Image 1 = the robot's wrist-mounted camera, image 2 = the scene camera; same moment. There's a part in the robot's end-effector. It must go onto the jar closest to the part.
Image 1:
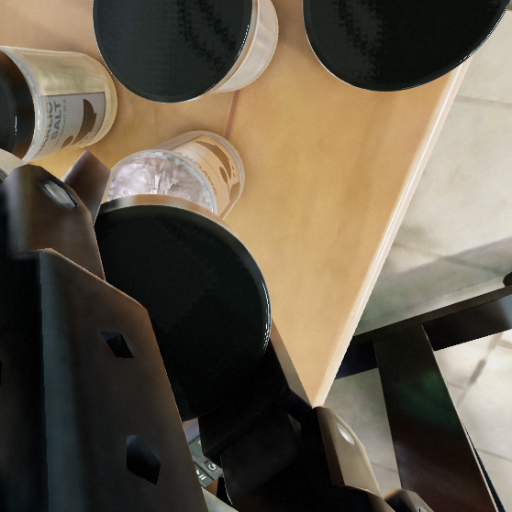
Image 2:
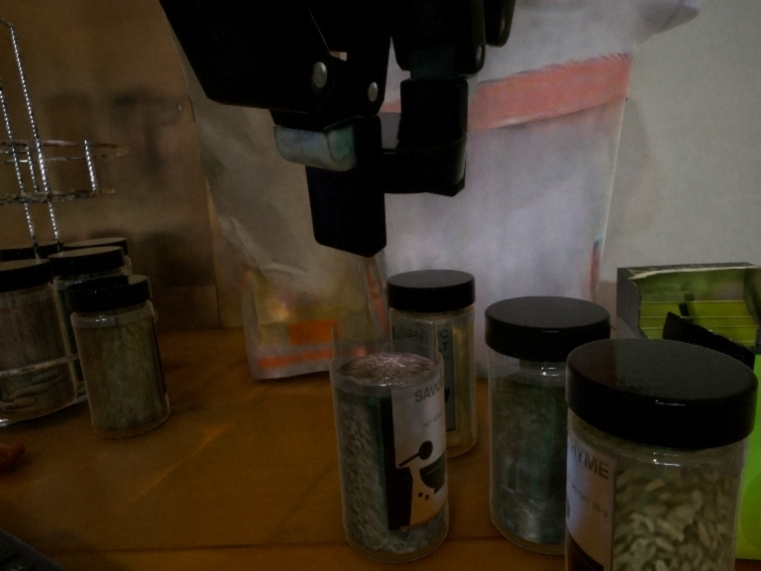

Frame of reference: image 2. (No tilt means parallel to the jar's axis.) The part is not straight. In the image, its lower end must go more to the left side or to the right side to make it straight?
right
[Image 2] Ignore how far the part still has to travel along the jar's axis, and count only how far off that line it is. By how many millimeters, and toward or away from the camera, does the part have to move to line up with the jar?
23 mm away from the camera.
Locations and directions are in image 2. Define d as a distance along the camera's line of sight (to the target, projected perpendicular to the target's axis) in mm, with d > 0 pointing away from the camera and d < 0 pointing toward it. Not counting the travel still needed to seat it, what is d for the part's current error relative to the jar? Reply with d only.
-23
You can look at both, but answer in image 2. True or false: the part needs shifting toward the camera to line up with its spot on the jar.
False
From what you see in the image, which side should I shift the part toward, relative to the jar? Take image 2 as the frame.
The left
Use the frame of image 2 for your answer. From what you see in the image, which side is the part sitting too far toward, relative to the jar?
The right
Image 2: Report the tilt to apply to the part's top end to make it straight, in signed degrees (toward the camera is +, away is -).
-18°
